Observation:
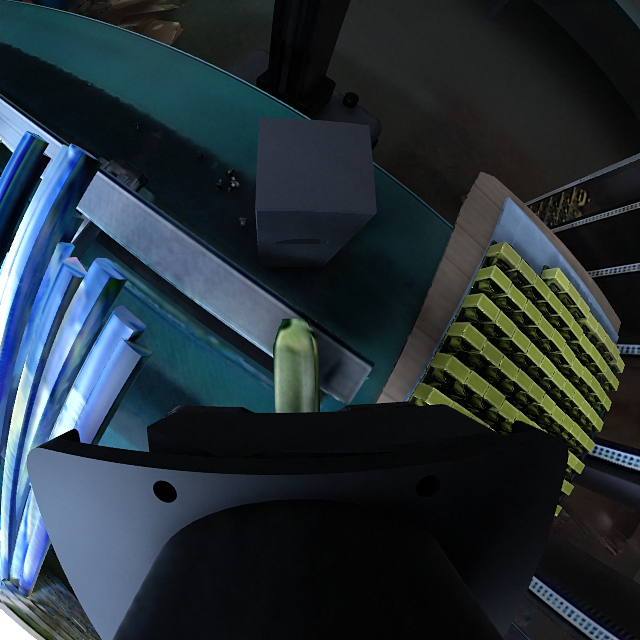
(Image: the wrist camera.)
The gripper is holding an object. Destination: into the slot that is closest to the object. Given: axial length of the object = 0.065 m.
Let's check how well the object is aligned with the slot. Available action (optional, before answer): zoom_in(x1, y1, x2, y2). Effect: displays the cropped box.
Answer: zoom_in(140, 200, 420, 480)
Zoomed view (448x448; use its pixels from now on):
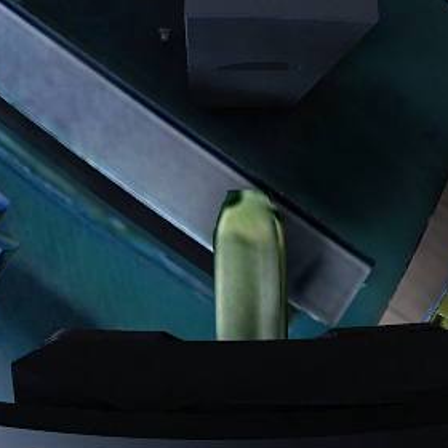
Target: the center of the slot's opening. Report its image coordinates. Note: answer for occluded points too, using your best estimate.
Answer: [260, 66]
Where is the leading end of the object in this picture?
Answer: [249, 189]
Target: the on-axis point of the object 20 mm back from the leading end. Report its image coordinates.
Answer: [249, 263]
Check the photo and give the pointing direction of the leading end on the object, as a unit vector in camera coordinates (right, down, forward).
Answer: [0.00, -1.00, -0.08]
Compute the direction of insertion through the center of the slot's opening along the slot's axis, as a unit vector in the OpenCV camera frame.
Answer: [-0.02, -1.00, 0.02]
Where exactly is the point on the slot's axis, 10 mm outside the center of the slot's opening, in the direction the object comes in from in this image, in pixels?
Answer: [261, 101]
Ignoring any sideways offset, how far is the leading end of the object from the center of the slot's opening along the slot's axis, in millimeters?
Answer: 34.3 mm
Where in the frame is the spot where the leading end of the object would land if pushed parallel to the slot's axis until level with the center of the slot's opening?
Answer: [247, 61]
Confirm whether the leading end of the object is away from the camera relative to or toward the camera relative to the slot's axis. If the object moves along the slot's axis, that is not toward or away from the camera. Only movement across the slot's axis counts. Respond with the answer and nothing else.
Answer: toward
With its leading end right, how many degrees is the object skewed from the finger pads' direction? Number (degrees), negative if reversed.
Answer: 0
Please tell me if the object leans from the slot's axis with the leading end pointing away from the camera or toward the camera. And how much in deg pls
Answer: 6° toward
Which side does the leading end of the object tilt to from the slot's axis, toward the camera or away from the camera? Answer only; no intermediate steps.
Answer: toward
